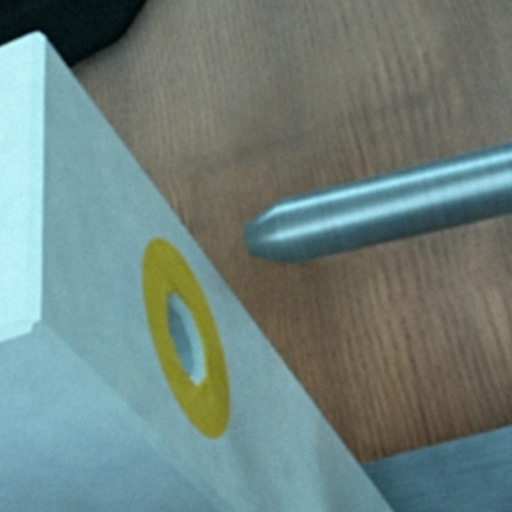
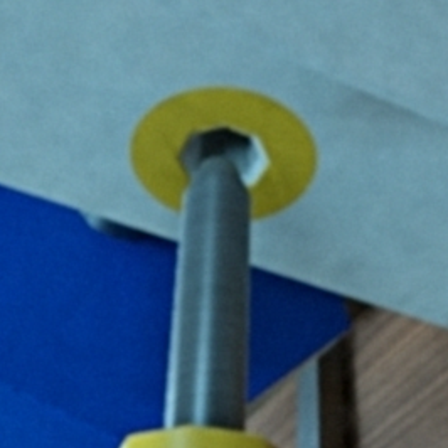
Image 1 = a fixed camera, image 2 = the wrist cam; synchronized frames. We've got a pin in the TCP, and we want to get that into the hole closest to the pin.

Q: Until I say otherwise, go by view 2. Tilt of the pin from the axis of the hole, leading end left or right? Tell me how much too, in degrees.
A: 1° left

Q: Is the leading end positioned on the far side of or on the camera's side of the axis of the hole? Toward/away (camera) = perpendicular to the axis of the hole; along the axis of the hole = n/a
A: Camera's side

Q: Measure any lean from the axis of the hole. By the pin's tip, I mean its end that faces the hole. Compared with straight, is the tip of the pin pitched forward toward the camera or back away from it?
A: The tip is pitched forward toward the camera.

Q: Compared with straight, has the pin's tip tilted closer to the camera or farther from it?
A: Closer to the camera.
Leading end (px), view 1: (247, 241)
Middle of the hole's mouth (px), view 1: (188, 337)
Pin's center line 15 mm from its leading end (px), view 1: (368, 212)
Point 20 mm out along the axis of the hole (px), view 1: (342, 289)
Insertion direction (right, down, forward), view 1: [-0.90, 0.28, 0.33]
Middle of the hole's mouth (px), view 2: (223, 161)
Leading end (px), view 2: (219, 166)
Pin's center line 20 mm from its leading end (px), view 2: (211, 310)
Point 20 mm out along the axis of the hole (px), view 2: (214, 276)
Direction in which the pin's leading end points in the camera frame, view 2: [0.04, -0.86, 0.51]
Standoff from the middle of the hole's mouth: 10 mm
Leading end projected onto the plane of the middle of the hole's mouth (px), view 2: (224, 108)
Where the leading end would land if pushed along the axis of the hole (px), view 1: (171, 267)
